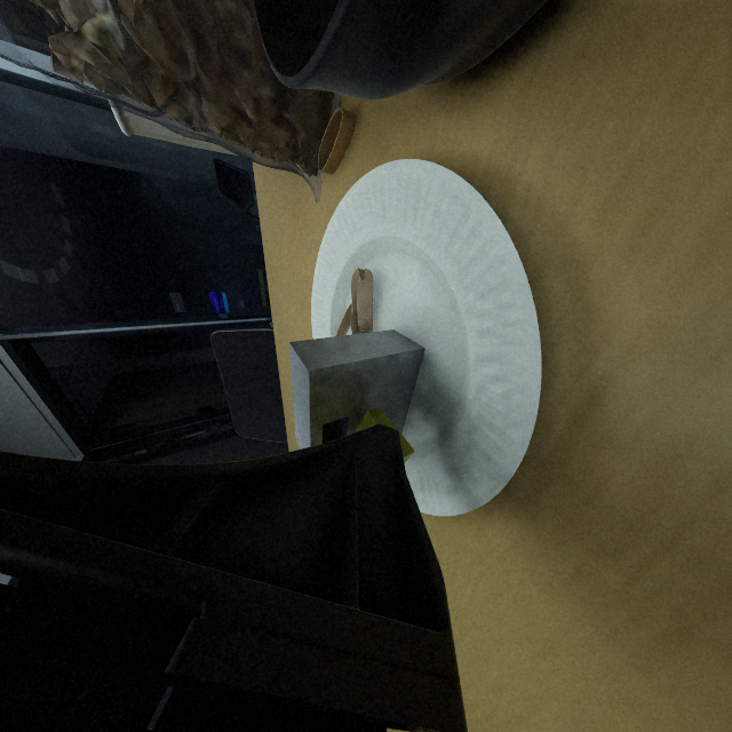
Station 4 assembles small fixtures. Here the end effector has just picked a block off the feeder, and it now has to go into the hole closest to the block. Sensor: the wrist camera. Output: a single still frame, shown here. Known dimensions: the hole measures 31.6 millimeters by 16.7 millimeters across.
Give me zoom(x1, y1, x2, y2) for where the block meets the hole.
zoom(260, 360, 420, 520)
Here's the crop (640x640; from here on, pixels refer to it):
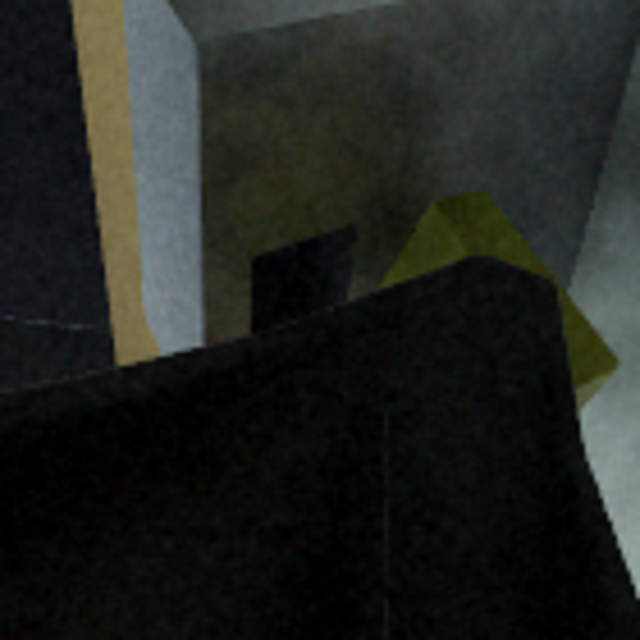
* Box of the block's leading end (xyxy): [361, 186, 485, 311]
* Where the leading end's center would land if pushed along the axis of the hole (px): (406,228)
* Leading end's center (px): (422,249)
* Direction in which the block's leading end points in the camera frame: [-0.54, -0.63, 0.56]

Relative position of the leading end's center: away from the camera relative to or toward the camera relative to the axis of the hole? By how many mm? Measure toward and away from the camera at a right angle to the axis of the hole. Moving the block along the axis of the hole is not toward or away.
Toward, 1.6 mm
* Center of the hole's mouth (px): (300,314)
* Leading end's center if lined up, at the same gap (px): (314,337)

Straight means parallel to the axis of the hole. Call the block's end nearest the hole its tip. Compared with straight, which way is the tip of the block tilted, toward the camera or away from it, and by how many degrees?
Toward the camera, 12°

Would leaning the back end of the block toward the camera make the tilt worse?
No
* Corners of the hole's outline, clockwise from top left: (251,257), (356,222), (342,361), (248,400)
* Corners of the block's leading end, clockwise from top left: (431,197), (485,186), (414,294), (361,311)
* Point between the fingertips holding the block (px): (466,334)

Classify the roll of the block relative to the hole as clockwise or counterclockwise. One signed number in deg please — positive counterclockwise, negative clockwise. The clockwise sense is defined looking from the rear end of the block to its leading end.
-15

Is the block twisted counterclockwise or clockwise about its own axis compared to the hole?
Clockwise
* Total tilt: 12 degrees
